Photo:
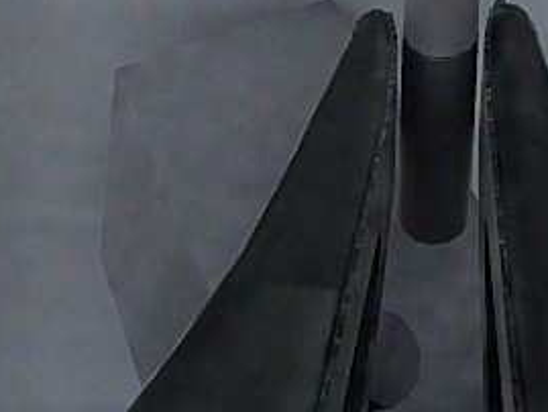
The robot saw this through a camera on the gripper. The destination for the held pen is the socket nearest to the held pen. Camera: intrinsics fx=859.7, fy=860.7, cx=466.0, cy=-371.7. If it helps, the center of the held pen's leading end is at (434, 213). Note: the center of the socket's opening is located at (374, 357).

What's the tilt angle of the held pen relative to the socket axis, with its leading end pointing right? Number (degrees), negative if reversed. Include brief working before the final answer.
Leading end at (434, 213)
20 mm back along its center line: (439, 61)
If it were straight, that would be at (464, 75)
The difference has a component of 27.0 px left
At about 9.07 px/mm, that's 27.0 / 9.07 = 3.0 mm
Its tail end leans asin(3.0 / 20) = 9° that way, so its leading end points right
=> 9

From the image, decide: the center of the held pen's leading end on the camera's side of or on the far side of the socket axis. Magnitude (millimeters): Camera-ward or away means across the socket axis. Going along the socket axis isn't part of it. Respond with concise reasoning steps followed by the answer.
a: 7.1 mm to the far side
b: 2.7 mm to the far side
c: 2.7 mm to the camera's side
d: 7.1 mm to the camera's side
Leading end at (434, 213), socket at (374, 357)
Gap along the axis ≈ 20.7 mm
Pushed straight in, it lands at (405, 341)
Its miss has a component of 24.1 px away from the camera
Scale that way ≈ 8.87 px/mm
Offset = 24.1 / 8.87 = 2.7 mm
=> b

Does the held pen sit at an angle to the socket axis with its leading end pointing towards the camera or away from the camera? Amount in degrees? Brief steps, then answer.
If it were straight, the held pen would be seen about 40° from end-on
It's seen about 44° from end-on
Its tail end leans 44 - 40 = 4° away from the camera, so its leading end points towards the camera
=> 4 degrees towards
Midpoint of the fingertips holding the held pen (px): (442, 42)
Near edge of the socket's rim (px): (362, 410)
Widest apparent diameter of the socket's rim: 104 px
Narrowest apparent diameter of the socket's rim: 92 px
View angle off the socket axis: 34 degrees
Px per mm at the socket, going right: 8.4
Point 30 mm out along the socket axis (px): (414, 164)
